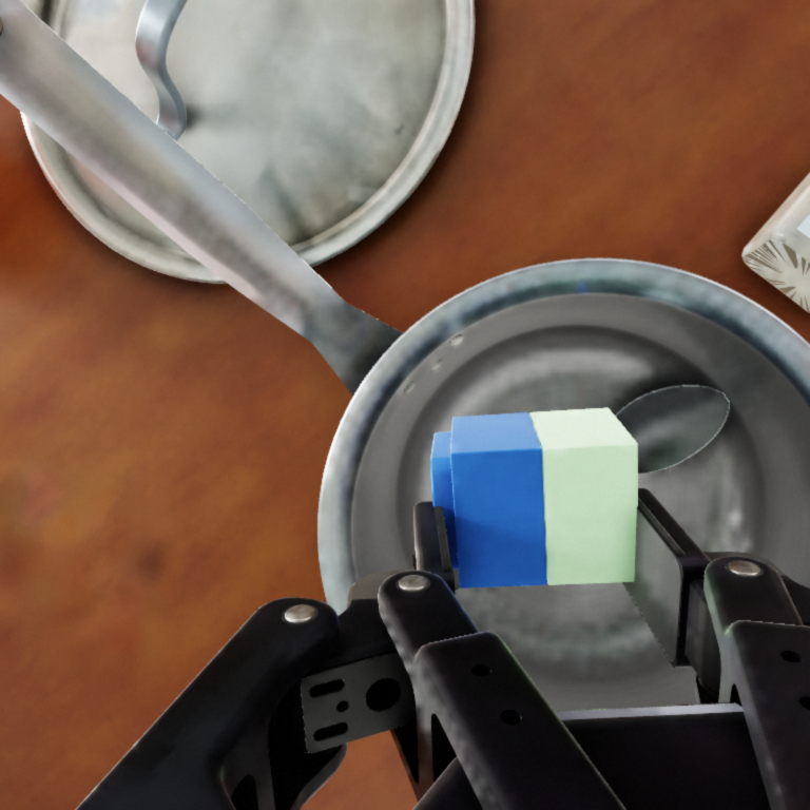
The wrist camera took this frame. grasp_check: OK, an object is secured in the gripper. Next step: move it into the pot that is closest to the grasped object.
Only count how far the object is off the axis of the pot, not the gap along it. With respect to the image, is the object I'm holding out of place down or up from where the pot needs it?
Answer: up

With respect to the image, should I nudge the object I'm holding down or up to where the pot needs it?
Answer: down

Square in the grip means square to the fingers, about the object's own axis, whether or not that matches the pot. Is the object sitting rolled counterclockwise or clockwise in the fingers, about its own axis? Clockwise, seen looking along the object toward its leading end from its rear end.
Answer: counterclockwise

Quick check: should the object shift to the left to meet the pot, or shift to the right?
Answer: It should shift to the right.

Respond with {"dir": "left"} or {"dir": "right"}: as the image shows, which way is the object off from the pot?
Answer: {"dir": "left"}

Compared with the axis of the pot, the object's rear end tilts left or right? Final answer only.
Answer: right

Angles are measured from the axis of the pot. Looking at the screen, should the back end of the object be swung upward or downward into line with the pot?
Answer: upward

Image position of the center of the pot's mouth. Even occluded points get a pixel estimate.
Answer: [588, 539]

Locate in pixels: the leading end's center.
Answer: [532, 471]

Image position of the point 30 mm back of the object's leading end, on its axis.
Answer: [544, 516]

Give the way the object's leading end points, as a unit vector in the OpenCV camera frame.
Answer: [0.08, -0.23, 0.97]

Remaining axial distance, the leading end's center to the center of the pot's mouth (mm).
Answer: Unclear when looking along the axis: probably 10 to 32 mm. A side view would help.

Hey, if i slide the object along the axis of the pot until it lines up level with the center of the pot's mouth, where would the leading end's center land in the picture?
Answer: [531, 464]
